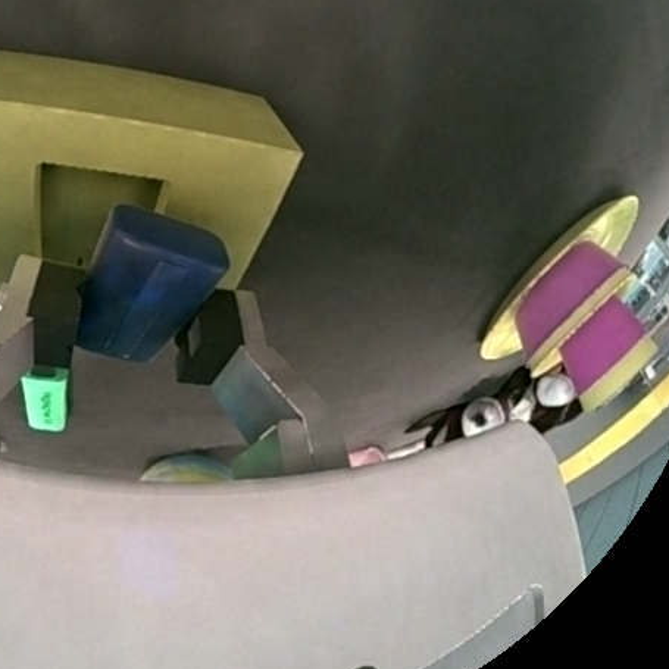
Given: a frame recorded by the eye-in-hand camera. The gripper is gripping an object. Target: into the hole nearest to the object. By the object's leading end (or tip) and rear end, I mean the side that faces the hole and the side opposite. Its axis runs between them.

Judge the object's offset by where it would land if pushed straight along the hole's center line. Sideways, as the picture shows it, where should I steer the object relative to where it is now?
Further left
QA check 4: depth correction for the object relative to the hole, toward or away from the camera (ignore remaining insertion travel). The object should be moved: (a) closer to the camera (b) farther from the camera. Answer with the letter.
a
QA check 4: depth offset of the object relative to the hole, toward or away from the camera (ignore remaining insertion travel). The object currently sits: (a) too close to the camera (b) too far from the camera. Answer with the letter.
b
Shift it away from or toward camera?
Toward
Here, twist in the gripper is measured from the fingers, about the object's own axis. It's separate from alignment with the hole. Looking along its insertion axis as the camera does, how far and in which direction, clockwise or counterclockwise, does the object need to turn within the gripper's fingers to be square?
It needs to turn 9.4° counterclockwise in the fingers.
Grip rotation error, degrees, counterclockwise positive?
-9.4°
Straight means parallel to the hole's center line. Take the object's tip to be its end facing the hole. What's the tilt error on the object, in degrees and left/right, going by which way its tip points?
3.5° right
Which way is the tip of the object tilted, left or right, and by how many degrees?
Right, 3.5 degrees
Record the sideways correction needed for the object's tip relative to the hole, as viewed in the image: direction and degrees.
Left, 3.5°
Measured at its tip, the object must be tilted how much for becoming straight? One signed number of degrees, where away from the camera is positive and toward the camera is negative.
-3.6°
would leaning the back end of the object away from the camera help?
yes
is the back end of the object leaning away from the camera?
no
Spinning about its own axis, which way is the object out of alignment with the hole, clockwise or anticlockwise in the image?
It's out clockwise.
